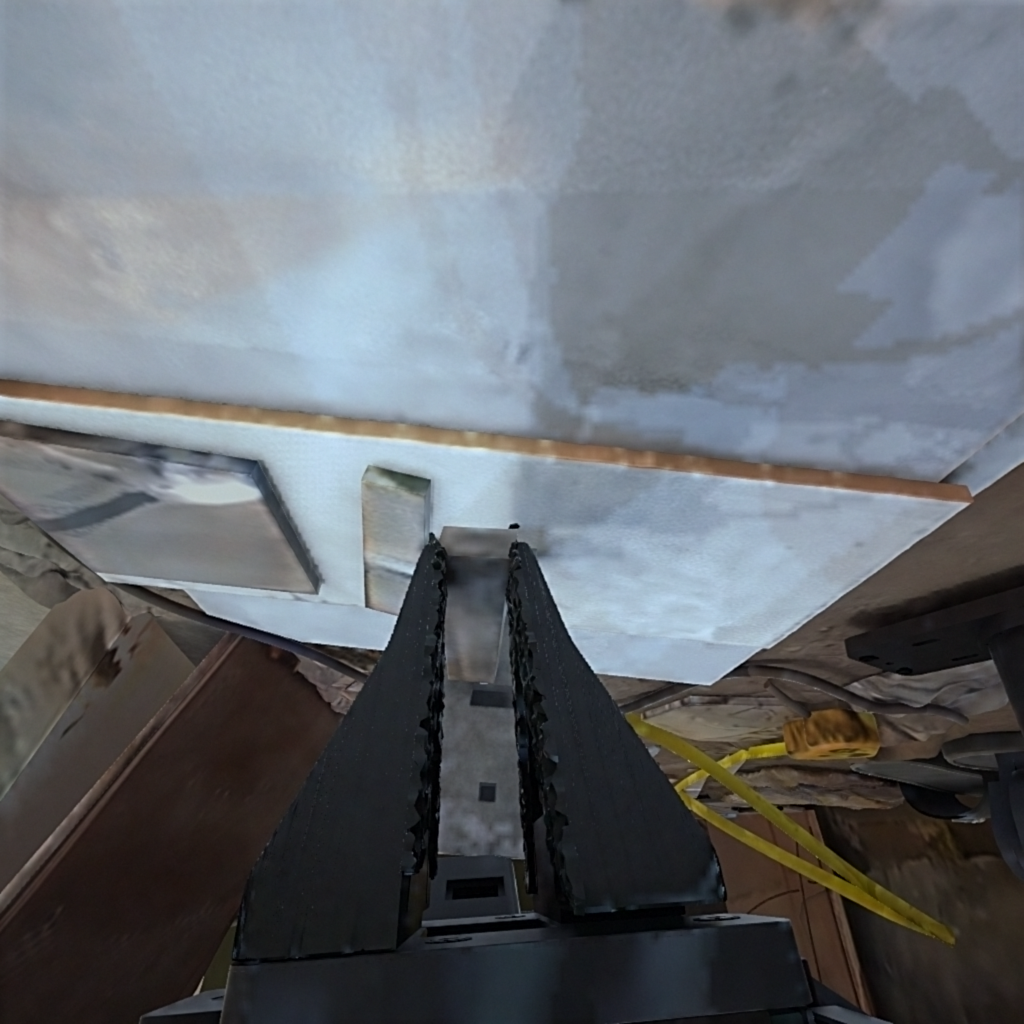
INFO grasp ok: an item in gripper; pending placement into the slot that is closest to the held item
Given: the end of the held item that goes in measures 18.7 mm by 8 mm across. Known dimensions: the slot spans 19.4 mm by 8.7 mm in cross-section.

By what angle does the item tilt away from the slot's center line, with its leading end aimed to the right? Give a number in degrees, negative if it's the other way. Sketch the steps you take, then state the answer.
Leading end at (473,672)
50 mm back along its center line: (474,627)
If it were straight, that would be at (475,625)
The difference has a component of 1.5 px to the left
At about 3.18 px/mm, that's 1.5 / 3.18 = 0.5 mm
Its tail end leans asin(0.5 / 50) = 1° that way, so its leading end points to the right
Answer: 1
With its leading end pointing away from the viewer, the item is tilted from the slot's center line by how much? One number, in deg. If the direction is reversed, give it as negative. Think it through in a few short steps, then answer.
If it were straight, the item would be seen about 16° from end-on
It's seen about 16° from end-on
Its tail end leans 16 - 16 = 0°
Answer: 0
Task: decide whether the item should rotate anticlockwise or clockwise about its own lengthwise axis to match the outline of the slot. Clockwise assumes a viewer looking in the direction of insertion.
anticlockwise
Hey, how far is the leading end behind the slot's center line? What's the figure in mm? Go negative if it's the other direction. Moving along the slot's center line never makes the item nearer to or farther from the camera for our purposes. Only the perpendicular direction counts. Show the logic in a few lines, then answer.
Leading end at (473,672), slot at (494,695)
Gap along the axis ≈ 4.7 mm
Pushed straight in, it lands at (473,675)
Its miss has a component of 17.7 px away from the viewer
Scale that way ≈ 2.56 px/mm
Offset = 17.7 / 2.56 = 6.9 mm
Answer: 6.9
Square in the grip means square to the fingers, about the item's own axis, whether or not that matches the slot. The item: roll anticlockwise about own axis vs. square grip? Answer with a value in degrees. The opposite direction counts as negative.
-9
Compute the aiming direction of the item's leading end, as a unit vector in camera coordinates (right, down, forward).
[-0.06, 0.53, 0.85]
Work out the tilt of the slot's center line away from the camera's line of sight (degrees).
14 deg
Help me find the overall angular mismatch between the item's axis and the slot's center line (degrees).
1 deg
